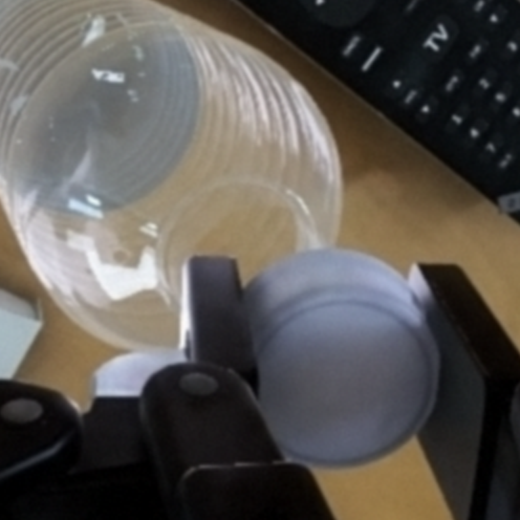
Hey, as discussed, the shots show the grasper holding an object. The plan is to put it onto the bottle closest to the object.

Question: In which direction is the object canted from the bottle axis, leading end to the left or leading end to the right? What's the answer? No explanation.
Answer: Right

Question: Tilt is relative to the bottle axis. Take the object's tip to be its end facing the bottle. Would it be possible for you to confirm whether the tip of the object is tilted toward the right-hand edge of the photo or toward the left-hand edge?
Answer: It is tilted toward the right-hand edge.

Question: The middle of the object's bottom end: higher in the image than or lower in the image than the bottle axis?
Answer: Lower

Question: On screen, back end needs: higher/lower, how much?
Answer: Higher, 4°

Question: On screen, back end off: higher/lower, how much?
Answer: Lower, 4°
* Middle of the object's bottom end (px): (324, 342)
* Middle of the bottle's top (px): (240, 258)
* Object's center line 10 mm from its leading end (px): (336, 376)
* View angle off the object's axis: 28 degrees
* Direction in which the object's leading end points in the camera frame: [-0.03, -0.32, 0.95]
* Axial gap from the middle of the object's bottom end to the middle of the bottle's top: 30.0 mm
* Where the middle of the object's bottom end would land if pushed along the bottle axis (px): (254, 272)
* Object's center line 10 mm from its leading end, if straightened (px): (353, 371)
